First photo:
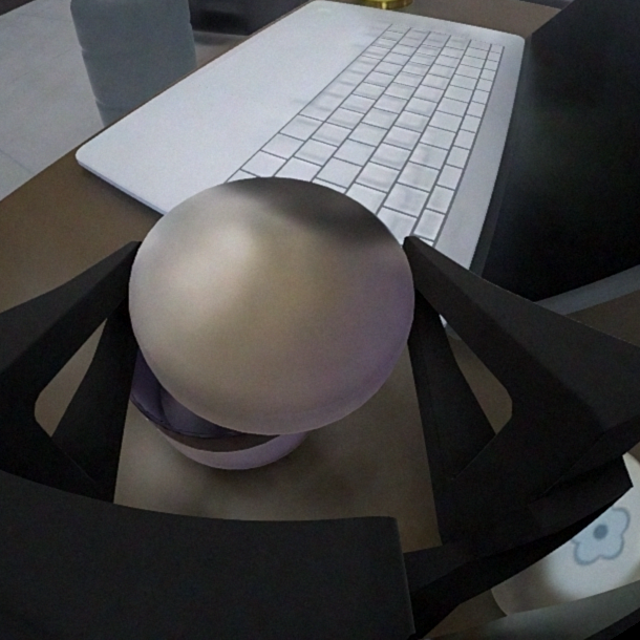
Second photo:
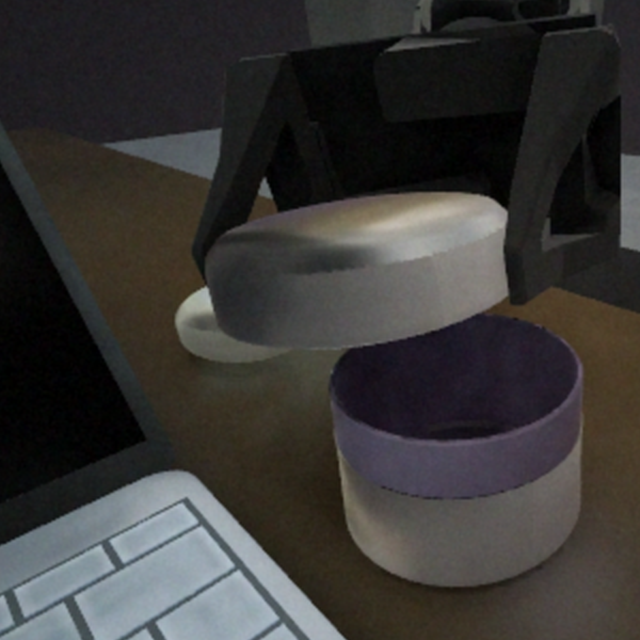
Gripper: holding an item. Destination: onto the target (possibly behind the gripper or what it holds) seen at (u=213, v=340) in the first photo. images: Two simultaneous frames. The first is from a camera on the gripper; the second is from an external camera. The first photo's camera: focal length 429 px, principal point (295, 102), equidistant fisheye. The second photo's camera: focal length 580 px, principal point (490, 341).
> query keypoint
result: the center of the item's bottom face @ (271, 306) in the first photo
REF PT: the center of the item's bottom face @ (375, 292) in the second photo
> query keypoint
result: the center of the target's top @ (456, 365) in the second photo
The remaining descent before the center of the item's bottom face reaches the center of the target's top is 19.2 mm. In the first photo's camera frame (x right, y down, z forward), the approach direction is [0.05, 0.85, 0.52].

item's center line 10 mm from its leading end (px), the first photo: (271, 287)
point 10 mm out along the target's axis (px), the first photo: (206, 324)
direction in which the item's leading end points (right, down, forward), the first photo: [-0.04, 0.82, 0.57]
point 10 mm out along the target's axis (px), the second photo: (454, 330)
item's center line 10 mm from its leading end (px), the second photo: (367, 251)
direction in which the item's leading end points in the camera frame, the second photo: [0.09, 0.91, 0.40]
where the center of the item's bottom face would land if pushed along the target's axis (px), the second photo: (383, 361)
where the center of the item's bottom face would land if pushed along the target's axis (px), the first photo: (277, 338)
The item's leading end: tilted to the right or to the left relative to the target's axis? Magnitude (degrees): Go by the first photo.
left, 4°
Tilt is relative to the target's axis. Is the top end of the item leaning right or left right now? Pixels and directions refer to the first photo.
Right
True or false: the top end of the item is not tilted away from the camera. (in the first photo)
True
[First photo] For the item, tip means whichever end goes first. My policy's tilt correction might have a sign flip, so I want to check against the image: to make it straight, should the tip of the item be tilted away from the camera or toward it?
The tip should be tilted toward the camera.
